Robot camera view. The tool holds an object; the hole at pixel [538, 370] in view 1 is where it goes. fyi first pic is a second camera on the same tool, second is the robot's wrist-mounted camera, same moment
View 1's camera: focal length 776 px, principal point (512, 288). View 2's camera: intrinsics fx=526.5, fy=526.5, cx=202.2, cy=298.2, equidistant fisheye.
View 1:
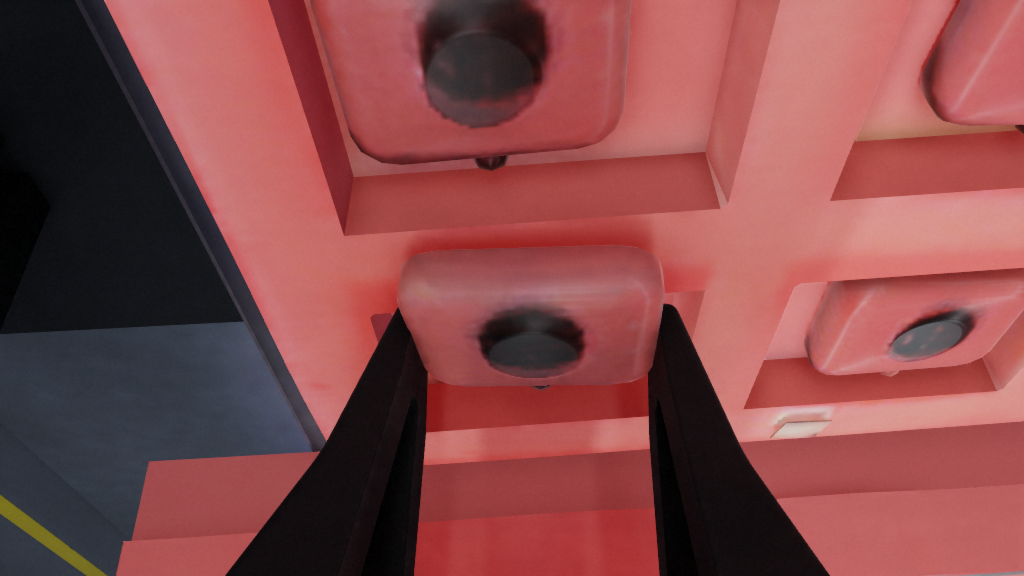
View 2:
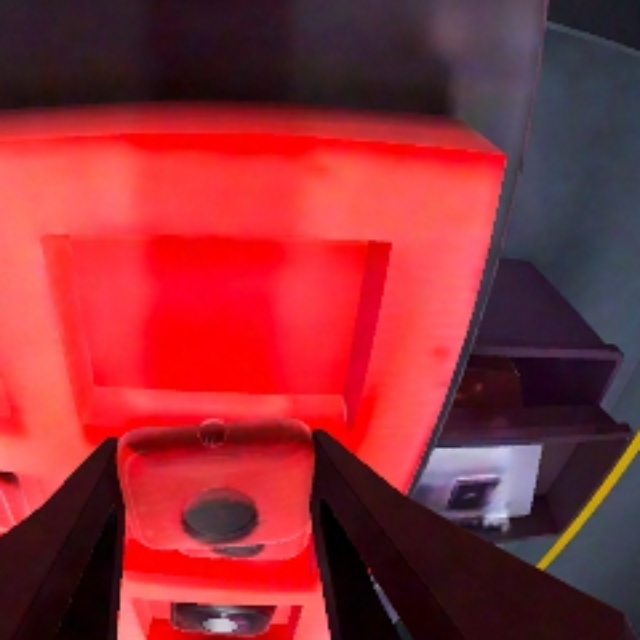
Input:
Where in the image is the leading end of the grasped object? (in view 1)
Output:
(534, 301)
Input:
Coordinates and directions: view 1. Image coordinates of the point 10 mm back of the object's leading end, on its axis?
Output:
(533, 354)
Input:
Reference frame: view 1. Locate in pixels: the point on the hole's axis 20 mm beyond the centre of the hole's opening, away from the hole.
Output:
(547, 459)
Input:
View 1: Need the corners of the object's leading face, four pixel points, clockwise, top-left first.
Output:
(391, 246), (665, 238), (651, 346), (432, 350)
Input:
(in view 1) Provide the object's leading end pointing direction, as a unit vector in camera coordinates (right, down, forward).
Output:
[0.03, -0.85, 0.53]
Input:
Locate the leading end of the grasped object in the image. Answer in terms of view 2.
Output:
(217, 477)
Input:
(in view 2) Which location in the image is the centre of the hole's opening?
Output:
(213, 347)
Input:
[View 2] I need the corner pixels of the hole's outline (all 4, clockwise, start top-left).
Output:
(38, 232), (393, 239), (352, 435), (78, 424)
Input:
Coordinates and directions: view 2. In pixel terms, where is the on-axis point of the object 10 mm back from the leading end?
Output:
(219, 510)
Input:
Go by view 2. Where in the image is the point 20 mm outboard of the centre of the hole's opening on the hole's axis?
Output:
(206, 422)
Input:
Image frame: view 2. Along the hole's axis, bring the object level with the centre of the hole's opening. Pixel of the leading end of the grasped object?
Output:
(218, 457)
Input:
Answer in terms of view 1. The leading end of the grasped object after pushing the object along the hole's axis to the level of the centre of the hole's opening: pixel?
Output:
(531, 273)
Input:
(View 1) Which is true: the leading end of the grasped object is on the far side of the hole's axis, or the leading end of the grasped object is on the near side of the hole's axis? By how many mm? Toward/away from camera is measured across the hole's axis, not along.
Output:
near side, 32.2 mm
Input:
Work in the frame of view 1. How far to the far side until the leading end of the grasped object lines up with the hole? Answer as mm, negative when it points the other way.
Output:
32.2
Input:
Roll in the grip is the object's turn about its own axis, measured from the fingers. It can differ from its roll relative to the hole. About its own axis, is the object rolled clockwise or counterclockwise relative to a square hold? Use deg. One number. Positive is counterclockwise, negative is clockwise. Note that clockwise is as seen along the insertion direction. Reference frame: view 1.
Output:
3
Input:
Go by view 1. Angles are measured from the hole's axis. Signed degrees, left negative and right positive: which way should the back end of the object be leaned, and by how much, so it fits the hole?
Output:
+6°
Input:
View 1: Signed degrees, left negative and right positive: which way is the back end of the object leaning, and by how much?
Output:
-6°
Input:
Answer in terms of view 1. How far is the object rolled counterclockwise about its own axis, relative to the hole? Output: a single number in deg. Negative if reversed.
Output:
4
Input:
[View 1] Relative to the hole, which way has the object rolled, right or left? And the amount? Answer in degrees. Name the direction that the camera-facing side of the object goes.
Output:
left, 4 deg
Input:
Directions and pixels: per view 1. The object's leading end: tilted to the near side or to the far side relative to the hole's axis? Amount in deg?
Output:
near side, 5 deg
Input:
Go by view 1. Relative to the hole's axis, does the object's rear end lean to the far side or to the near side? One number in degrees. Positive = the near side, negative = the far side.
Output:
-5
